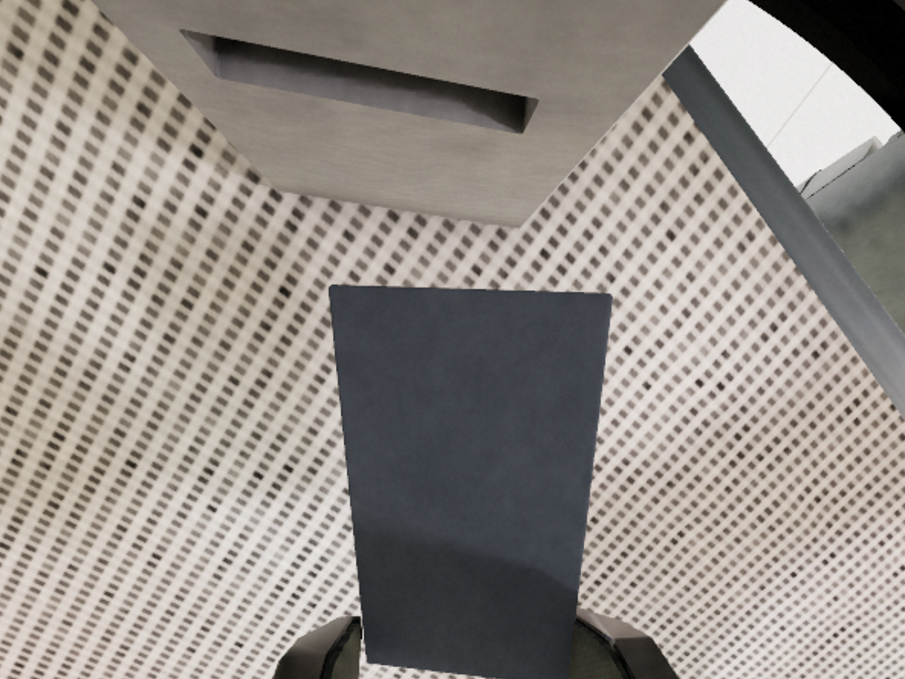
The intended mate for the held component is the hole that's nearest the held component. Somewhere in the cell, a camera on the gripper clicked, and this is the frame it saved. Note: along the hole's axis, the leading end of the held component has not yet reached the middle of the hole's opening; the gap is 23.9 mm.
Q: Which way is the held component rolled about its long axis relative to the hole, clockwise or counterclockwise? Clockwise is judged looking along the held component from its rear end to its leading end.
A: Counterclockwise

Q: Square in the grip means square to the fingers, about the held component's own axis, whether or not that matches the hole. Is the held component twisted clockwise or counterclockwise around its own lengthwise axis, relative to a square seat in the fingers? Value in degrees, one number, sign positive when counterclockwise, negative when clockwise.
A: 13.3

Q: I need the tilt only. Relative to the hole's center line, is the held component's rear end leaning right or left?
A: Right

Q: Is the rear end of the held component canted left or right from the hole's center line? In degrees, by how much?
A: 4.1° right
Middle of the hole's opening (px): (372, 88)
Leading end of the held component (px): (471, 291)
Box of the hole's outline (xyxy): [177, 28, 540, 134]
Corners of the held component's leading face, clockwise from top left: (326, 283), (614, 292), (606, 299), (353, 291)
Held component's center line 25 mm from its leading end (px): (467, 443)
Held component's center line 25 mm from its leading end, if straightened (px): (458, 442)
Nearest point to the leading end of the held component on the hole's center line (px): (370, 278)
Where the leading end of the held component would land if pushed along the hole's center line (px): (488, 106)
